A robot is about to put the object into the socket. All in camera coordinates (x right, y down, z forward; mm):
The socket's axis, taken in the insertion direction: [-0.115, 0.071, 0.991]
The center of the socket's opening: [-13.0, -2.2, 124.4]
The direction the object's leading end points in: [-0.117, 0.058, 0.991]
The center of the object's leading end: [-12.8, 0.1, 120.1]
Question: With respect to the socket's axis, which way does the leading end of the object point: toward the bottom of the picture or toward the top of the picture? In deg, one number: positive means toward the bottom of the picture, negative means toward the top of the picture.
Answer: -1
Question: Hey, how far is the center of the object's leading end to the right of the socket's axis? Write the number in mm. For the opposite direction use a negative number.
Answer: 0
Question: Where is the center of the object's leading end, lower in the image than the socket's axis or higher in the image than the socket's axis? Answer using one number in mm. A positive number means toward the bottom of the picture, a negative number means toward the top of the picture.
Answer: 3
